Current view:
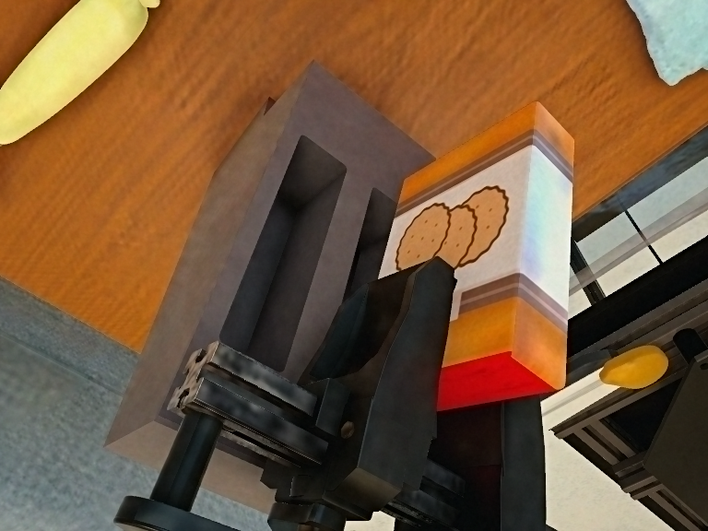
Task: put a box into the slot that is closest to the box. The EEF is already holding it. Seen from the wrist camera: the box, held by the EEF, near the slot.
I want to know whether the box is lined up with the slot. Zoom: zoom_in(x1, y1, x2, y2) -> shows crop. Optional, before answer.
zoom_in(170, 121, 580, 531)
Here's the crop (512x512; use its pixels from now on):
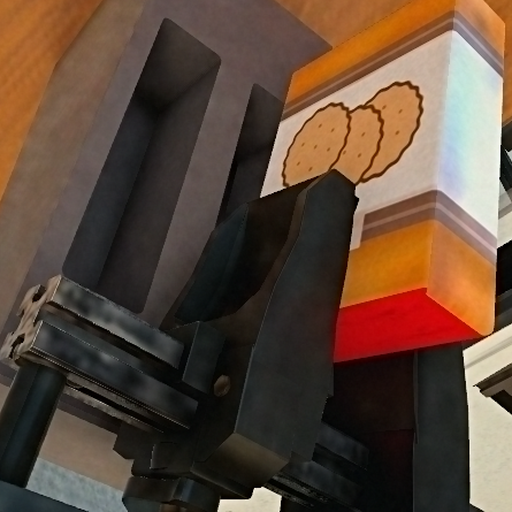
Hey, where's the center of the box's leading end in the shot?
(287, 207)
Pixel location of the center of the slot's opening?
(254, 212)
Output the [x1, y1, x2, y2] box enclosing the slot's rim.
[184, 81, 305, 376]
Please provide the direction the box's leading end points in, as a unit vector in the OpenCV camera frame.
[-0.63, 0.31, 0.71]
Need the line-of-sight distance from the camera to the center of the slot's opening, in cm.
16.4 cm
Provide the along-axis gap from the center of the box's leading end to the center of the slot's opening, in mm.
8.1 mm
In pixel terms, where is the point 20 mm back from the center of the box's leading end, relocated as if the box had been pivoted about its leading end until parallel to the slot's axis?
(352, 172)
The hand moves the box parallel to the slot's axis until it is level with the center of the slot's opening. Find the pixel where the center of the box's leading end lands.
(264, 219)
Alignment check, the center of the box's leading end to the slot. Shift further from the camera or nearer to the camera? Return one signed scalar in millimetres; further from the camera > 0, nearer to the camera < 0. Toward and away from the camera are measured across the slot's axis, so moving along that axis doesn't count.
-1.7
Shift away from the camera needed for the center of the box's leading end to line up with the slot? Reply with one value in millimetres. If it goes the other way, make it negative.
-1.7
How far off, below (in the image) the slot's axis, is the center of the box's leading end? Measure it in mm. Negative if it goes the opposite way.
+2.7
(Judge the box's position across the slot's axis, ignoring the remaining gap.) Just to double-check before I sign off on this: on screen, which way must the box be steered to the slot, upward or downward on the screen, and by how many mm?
Upward, 2.7 mm
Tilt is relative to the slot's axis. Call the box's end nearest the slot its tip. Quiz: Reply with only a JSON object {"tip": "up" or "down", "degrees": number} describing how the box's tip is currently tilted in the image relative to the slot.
{"tip": "up", "degrees": 4}
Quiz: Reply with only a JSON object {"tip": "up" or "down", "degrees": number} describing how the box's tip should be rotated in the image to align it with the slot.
{"tip": "down", "degrees": 4}
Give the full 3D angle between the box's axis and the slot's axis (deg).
4°
